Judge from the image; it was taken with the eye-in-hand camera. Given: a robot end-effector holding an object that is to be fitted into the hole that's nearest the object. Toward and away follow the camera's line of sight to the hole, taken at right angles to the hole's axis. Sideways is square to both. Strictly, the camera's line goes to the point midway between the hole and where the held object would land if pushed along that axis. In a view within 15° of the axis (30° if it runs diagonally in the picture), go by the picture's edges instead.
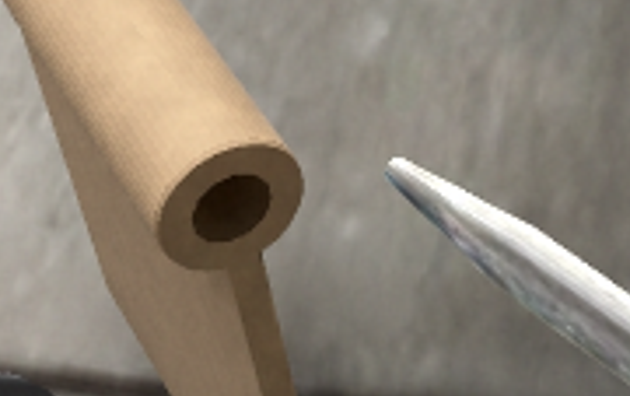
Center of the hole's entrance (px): (232, 208)
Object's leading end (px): (394, 168)
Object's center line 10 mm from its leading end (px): (483, 233)
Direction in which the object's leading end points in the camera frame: [-0.69, -0.44, 0.58]
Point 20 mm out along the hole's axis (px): (353, 386)
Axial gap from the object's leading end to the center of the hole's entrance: 1.5 mm
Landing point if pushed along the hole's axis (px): (384, 157)
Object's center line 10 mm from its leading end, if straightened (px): (457, 249)
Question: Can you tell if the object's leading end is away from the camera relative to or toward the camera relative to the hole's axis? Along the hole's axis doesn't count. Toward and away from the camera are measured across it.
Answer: Away
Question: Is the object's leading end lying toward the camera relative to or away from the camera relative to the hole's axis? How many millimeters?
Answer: 5.4 mm away
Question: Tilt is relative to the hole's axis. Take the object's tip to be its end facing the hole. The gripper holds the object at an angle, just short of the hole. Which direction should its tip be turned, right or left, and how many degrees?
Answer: Right, 13.1 degrees
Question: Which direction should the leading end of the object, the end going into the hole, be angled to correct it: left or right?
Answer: right
